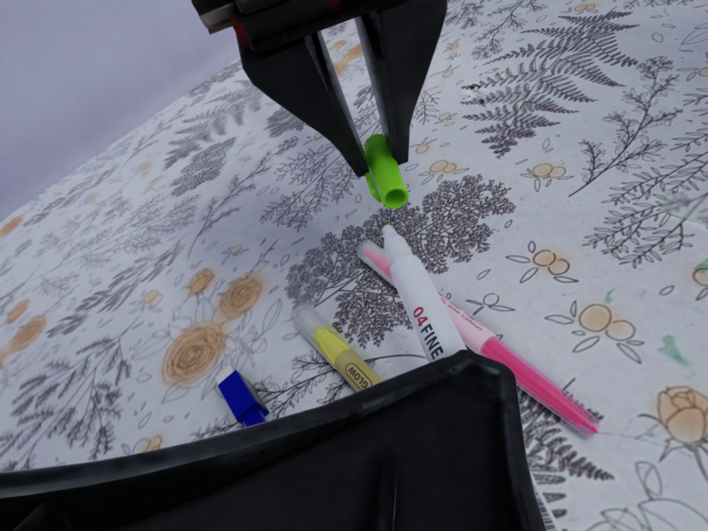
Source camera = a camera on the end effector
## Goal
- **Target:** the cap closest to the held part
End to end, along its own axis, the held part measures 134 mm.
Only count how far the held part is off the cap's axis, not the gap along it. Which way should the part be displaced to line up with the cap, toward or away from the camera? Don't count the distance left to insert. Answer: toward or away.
away

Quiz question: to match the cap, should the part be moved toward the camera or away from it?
Away from it
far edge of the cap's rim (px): [397, 205]
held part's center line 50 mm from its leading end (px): [436, 332]
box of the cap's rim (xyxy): [385, 189, 405, 206]
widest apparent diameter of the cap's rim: 21 px
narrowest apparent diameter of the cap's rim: 16 px
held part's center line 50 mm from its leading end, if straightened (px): [419, 339]

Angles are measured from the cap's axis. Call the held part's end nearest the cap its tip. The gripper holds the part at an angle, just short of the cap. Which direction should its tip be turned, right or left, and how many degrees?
Right, 6 degrees

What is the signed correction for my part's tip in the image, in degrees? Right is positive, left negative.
6°
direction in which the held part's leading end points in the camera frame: [-0.23, -0.66, 0.72]
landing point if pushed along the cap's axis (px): [371, 179]
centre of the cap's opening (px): [395, 198]
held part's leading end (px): [384, 222]
